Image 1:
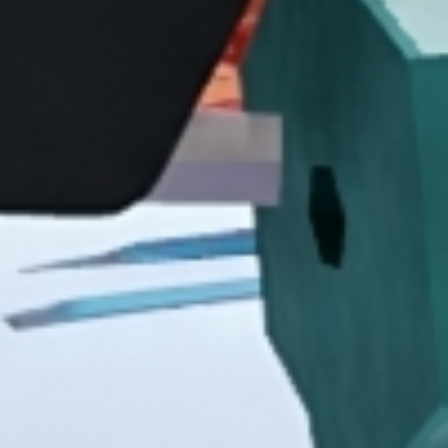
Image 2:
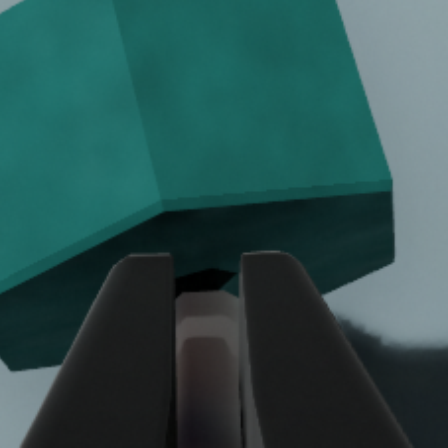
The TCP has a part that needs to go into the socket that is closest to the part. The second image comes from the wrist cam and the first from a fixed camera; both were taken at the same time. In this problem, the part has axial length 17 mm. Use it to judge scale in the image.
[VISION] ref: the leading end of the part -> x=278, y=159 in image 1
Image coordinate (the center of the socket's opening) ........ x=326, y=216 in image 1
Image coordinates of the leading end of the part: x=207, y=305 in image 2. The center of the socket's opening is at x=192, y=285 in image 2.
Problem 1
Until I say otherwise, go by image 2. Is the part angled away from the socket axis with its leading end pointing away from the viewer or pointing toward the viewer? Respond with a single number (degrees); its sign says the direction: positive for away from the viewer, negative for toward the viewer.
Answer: +6

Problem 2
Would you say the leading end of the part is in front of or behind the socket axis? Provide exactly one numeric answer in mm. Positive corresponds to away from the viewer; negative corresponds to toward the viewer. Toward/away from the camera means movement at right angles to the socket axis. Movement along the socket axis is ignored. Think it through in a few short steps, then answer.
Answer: Image 2: leading end at x=207, y=305, socket at x=192, y=285
Image 1: leading end at x=278, y=159, socket at x=326, y=216
Let g be the gap along the axis, d the offset away from image 2's camera, and s the offset to the right in image 2
s ≈ 0.6 mm
In image 2 it looks 1.3 mm out along the axis: 0.96 g + 0.28 d = 1.3
In image 1 it looks -3.1 mm across the axis (down is positive): 0.99 d + 0.13 s = -3.1
Solving: g = 2.3 mm, d = -3.2 mm
Final answer: -3.2

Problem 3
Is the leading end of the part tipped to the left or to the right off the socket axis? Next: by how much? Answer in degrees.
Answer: 13° right
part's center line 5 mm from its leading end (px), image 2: x=207, y=387
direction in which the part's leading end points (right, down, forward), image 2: [-0.02, -0.78, 0.62]
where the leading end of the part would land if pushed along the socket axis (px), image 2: x=198, y=268
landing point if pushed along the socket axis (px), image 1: x=324, y=154

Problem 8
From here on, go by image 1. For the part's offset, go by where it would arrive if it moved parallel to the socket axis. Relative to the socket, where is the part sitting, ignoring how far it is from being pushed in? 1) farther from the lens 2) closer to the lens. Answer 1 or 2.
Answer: 2

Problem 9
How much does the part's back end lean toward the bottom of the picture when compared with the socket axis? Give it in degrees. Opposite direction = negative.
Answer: -8

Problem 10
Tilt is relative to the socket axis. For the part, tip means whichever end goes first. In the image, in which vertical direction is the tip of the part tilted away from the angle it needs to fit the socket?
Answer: Down
